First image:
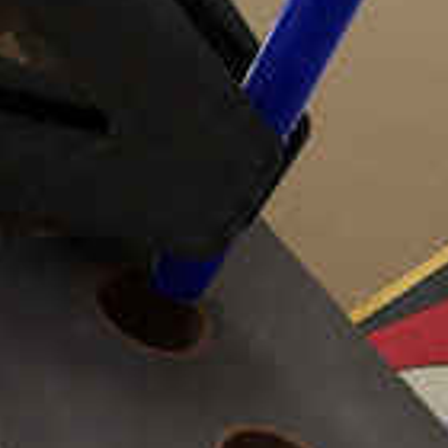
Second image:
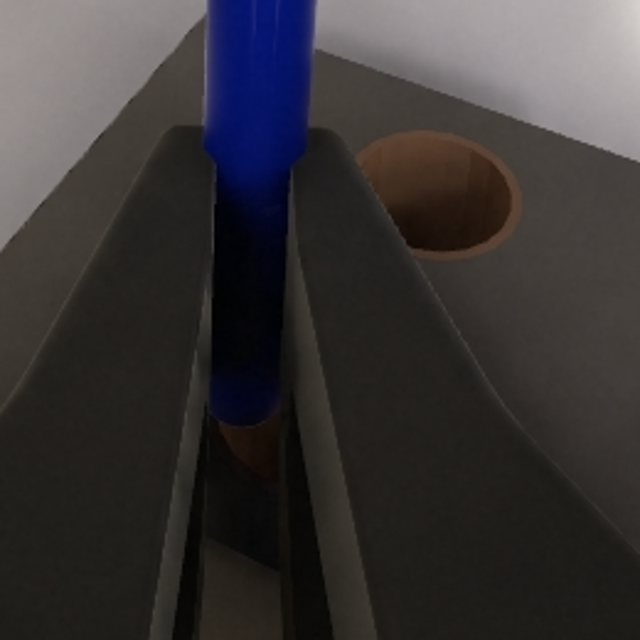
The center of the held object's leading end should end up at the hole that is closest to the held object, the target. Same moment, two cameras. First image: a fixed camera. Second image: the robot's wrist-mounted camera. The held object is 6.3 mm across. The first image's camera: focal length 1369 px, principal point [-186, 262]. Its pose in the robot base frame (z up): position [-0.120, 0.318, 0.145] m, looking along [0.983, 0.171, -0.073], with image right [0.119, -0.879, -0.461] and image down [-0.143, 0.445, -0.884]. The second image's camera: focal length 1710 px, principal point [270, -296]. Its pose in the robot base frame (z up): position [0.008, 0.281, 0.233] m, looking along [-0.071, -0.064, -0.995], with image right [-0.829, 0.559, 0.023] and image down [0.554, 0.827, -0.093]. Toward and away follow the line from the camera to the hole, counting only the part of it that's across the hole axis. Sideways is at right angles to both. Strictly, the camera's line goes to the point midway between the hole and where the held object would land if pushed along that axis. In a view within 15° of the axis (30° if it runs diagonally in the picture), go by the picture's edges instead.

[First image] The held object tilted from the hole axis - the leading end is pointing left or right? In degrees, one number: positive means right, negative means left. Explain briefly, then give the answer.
Leading end at [172, 288]
30 mm back along its center line: [299, 47]
If it were straight, that would be at [318, 58]
The difference has a component of 21.9 px left
At about 11.13 px/mm, that's 21.9 / 11.13 = 2.0 mm
Its tail end leans asin(2.0 / 30) = 4° that way, so its leading end points right
=> 4

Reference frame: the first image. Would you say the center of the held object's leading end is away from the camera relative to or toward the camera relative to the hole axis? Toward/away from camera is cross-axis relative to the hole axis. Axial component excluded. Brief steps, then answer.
The first image: leading end at [172, 288], hole at [150, 308]
The second image: leading end at [242, 398], hole at [307, 408]
Let g be the gap along the axis, d the offset away from the first image's camera, and s the offset to the right in the first image
s ≈ 0.9 mm
In the first image it looks 3.0 mm out along the axis: 0.82 g + 0.57 d = 3.0
In the second image it looks -4.4 mm across the axis (right is positive): -0.97 d - 0.24 s = -4.4
Solving: g = 0.7 mm, d = 4.3 mm
=> away

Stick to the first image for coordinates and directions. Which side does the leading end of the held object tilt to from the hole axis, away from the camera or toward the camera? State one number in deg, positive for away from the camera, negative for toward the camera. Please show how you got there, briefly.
If it were straight, the held object would be seen about 56° from end-on
It's seen about 57° from end-on
Its tail end leans 57 - 56 = 1° away from the camera, so its leading end points toward the camera
=> -1

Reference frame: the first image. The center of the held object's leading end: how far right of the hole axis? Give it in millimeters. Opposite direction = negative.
0.9
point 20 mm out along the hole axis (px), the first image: [242, 161]
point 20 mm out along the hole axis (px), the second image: [324, 185]
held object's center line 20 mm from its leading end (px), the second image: [252, 189]
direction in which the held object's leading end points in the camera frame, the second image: [-0.04, 0.85, 0.53]
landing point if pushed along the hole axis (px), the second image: [241, 404]
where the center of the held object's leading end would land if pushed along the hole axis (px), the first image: [170, 293]

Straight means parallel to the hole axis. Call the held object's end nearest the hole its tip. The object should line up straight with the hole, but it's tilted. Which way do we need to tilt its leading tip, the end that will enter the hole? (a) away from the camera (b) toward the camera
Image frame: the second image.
b

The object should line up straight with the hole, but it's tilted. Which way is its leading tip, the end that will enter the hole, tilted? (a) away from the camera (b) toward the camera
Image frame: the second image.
a
